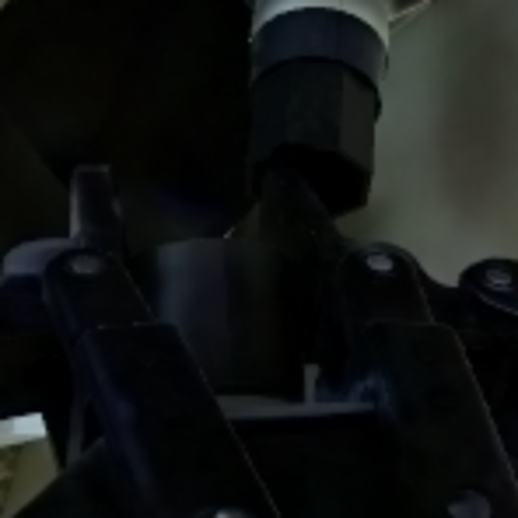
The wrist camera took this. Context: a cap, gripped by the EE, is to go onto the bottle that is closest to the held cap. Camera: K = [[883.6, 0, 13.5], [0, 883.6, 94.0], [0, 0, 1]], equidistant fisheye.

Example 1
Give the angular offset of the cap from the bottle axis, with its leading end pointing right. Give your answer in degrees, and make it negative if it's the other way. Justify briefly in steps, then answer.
Leading end at [202, 278]
10 mm back along its center line: [206, 331]
If it were straight, that would be at [193, 327]
The difference has a component of 12.9 px right
At about 5.84 px/mm, that's 12.9 / 5.84 = 2.2 mm
Its rear end leans asin(2.2 / 10) = 13° that way, so its leading end points left
Final answer: -13

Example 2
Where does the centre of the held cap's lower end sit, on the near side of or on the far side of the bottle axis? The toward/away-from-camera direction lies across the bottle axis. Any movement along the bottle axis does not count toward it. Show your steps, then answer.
Leading end at [202, 278], bottle at [307, 184]
Gap along the axis ≈ 27.2 mm
Pushed straight on, it lands at [224, 157]
Its miss has a component of 16.5 px to the near side
Scale that way ≈ 3.15 px/mm
Offset = 16.5 / 3.15 = 5.2 mm
Final answer: near side

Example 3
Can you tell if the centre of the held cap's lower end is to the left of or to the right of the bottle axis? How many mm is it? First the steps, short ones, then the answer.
Leading end at [202, 278], bottle at [307, 184]
Gap along the axis ≈ 27.2 mm
Pushed straight on, it lands at [224, 157]
Its miss has a component of 86.3 px left
Scale that way ≈ 5.08 px/mm
Offset = 86.3 / 5.08 = 17.0 mm
Final answer: left, 17.0 mm

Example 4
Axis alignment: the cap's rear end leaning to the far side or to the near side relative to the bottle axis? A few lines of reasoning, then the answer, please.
If it were straight, the cap would be seen about 60° from end-on
It's seen about 66° from end-on
Its rear end leans 66 - 60 = 6° to the far side, so its leading end points to the near side
Final answer: far side
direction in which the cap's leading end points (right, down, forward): [0.04, -0.81, 0.59]
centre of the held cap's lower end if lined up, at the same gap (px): [294, 305]
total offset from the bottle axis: 17.8 mm
